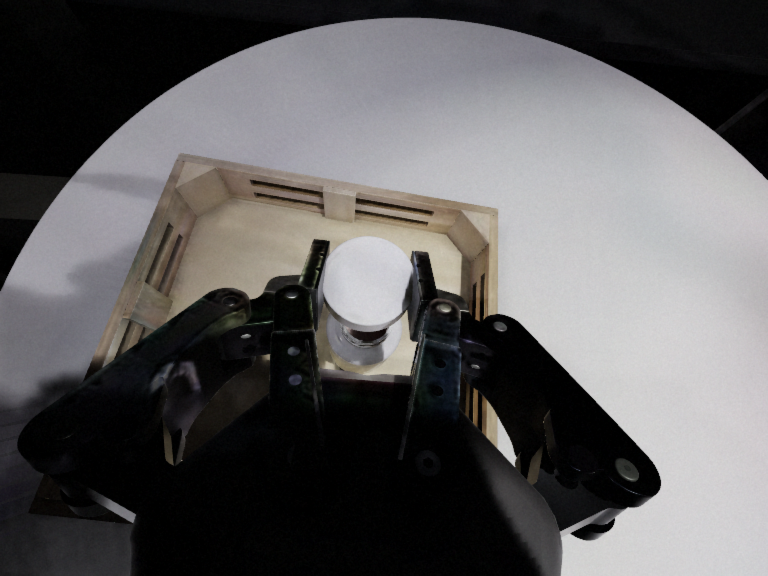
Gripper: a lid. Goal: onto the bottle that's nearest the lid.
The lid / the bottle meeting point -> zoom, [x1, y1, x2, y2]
[240, 200, 460, 420]
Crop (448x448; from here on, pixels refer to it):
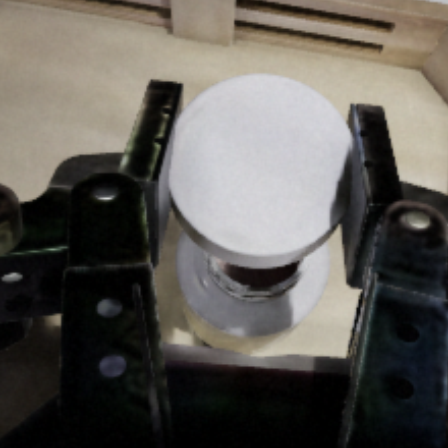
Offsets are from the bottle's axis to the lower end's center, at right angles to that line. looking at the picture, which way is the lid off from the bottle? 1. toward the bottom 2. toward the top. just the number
1
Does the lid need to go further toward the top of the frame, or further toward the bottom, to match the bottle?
Further toward the top
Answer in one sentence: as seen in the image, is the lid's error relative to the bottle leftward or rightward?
Its error is leftward.
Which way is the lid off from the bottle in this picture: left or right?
left
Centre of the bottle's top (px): (259, 239)
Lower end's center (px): (259, 177)
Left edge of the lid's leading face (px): (166, 174)
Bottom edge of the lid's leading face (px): (257, 268)
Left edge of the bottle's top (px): (205, 238)
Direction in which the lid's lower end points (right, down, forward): [-0.11, 0.31, 0.94]
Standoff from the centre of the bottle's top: 77.0 mm
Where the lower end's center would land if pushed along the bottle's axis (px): (243, 259)
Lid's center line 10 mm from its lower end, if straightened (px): (263, 161)
